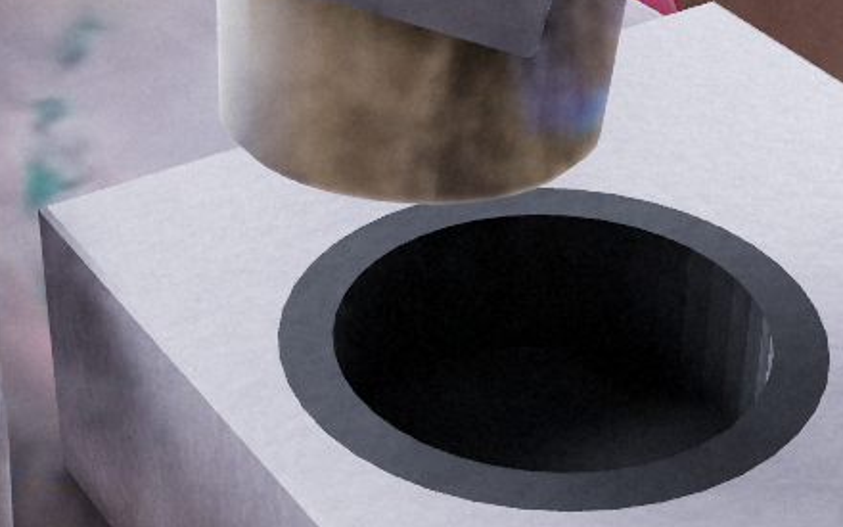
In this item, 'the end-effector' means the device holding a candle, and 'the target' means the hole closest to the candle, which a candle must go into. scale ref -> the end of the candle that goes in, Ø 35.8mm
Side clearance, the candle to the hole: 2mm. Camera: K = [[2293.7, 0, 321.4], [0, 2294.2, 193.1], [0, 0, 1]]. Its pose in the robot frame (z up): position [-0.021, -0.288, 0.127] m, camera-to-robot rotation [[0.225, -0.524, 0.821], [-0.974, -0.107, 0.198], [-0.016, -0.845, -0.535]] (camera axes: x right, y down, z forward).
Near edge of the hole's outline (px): (554, 472)
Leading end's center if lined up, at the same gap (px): (558, 179)
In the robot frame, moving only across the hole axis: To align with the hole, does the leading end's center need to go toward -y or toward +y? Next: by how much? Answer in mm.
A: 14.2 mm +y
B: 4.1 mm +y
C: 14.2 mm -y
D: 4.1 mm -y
C
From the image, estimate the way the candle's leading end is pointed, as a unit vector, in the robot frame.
[-0.17, 0.02, -0.99]
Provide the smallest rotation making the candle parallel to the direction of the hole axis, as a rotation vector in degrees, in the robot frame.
[-1, -10, 0]
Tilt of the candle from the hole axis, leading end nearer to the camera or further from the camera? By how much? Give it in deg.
9 degrees nearer
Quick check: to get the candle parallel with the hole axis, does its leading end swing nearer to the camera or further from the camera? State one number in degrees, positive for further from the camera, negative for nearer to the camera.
9
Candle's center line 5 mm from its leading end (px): (411, 85)
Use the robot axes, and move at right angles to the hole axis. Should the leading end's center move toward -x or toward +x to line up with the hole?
-x
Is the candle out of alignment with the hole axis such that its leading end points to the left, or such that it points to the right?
Left
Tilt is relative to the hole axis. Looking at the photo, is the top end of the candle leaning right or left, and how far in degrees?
Right, 3°
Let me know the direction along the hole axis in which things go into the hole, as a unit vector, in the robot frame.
[0.00, 0.00, -1.00]
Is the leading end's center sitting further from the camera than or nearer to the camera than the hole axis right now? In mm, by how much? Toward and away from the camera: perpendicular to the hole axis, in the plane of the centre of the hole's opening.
6.6 mm further
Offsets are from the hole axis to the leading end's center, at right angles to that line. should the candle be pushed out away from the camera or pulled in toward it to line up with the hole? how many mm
pulled in toward the camera, 6.6 mm
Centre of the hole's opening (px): (551, 333)
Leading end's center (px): (407, 137)
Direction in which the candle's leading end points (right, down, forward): [-0.04, 0.92, 0.39]
